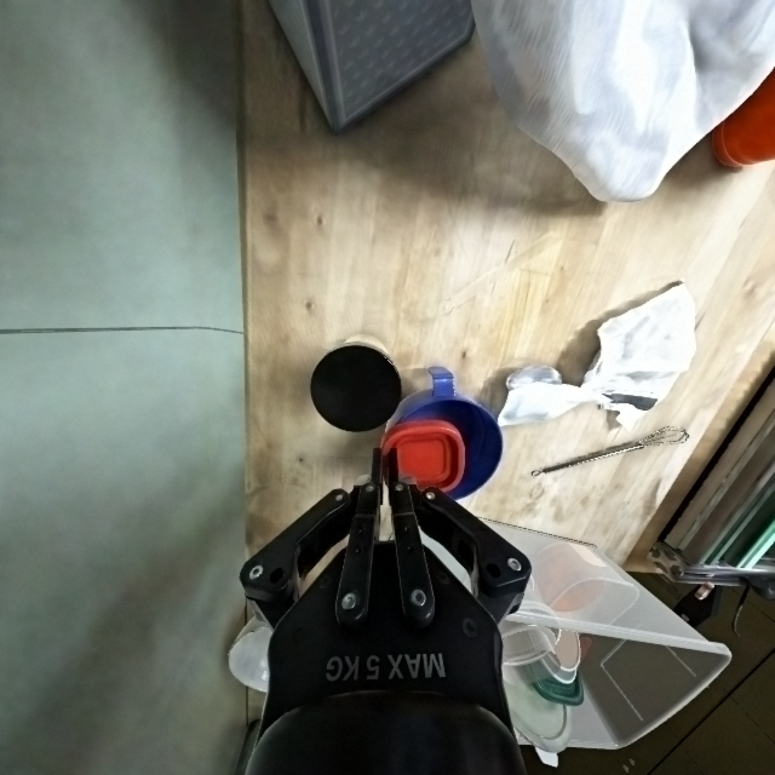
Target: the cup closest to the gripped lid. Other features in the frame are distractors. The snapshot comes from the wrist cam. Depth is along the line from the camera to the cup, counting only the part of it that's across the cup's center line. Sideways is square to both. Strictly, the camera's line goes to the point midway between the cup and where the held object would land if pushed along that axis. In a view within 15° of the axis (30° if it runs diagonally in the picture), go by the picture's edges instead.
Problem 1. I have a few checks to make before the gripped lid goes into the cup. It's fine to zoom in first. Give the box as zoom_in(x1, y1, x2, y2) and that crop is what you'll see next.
zoom_in(290, 320, 570, 600)
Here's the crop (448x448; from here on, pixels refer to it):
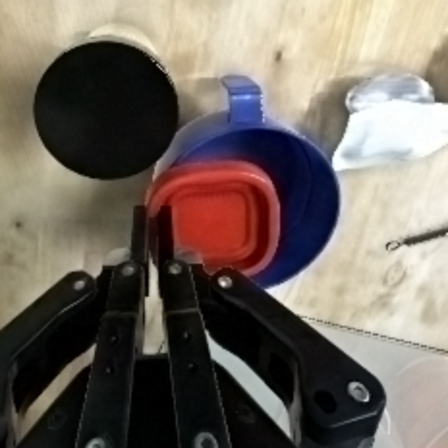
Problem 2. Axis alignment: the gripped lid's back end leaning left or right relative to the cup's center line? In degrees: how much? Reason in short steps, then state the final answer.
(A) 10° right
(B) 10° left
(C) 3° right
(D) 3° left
Leading end at (207, 221)
10 mm back along its center line: (210, 233)
If it were straight, that would be at (211, 233)
The difference has a component of 1.3 px left
At about 2.0 px/mm, that's 1.3 / 2.0 = 0.6 mm
Its back end leans asin(0.6 / 10) = 3° that way, so its leading end points right
So: D
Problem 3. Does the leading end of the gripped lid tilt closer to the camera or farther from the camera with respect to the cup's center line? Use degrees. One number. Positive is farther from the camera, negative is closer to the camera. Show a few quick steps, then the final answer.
Leading end at (207, 221)
10 mm back along its center line: (210, 233)
If it were straight, that would be at (211, 233)
The difference has a component of 0.4 px farther from the camera
At about 1.69 px/mm, that's 0.4 / 1.69 = 0.2 mm
Its back end leans asin(0.2 / 10) = 1° that way, so its leading end points closer to the camera
So: -1
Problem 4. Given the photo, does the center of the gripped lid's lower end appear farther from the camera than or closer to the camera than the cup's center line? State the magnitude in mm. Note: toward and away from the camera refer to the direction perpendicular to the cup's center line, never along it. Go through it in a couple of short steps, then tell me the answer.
Leading end at (207, 221), cup at (247, 216)
Gap along the axis ≈ 8.3 mm
Pushed straight in, it lands at (204, 212)
Its miss has a component of 20.4 px closer to the camera
Scale that way ≈ 1.55 px/mm
Offset = 20.4 / 1.55 = 13.2 mm
So: Closer, 13.2 mm
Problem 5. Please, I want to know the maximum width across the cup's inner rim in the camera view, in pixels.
186 px
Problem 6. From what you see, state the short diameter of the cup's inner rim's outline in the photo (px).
156 px
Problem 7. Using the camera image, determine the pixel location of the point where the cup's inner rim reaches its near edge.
(214, 137)
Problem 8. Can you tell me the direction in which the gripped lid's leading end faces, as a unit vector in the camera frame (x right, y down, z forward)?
[-0.02, -0.34, 0.94]
